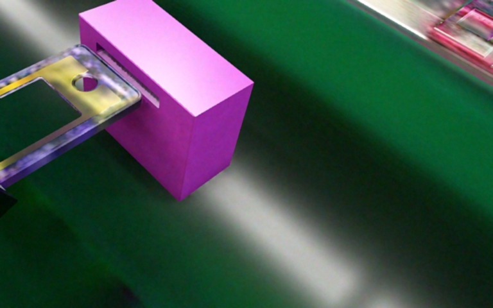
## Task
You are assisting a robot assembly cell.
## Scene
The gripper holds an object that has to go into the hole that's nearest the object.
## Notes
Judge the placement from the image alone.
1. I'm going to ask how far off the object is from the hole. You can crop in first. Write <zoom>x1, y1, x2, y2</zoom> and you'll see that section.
<zoom>0, 0, 230, 230</zoom>
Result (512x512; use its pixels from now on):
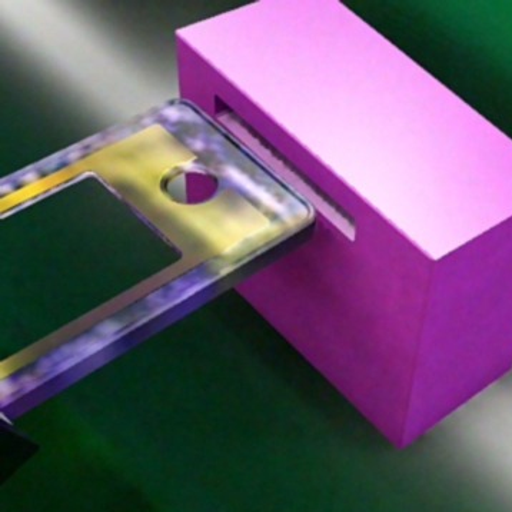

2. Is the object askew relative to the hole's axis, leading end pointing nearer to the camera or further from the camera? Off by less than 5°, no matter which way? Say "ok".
ok

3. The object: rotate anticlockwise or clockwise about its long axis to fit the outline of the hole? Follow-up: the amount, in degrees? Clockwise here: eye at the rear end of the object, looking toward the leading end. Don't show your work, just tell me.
0°

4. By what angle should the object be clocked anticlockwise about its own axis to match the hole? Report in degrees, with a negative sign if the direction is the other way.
0

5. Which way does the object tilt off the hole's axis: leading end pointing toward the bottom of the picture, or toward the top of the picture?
up

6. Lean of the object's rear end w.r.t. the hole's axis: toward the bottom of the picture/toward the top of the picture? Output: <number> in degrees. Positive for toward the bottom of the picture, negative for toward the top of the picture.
3

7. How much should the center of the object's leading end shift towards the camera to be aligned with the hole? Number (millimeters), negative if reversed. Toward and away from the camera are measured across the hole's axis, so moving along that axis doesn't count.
1.4

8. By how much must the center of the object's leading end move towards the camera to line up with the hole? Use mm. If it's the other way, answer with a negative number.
1.4

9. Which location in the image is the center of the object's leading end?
(252, 160)

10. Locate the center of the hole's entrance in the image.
(282, 166)

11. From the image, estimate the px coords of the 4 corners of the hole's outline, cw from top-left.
(214, 92), (356, 219), (353, 242), (215, 116)

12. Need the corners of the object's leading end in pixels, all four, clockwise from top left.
(186, 94), (321, 209), (321, 228), (188, 114)

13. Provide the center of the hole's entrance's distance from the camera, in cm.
27.0 cm

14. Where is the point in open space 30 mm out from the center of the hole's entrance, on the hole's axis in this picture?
(173, 216)

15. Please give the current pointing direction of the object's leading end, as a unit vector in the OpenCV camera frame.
[0.66, -0.53, 0.54]

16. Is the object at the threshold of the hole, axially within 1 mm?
no

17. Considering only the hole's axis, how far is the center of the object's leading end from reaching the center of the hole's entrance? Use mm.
5.6 mm

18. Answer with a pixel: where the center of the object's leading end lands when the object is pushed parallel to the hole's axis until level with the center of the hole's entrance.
(272, 151)
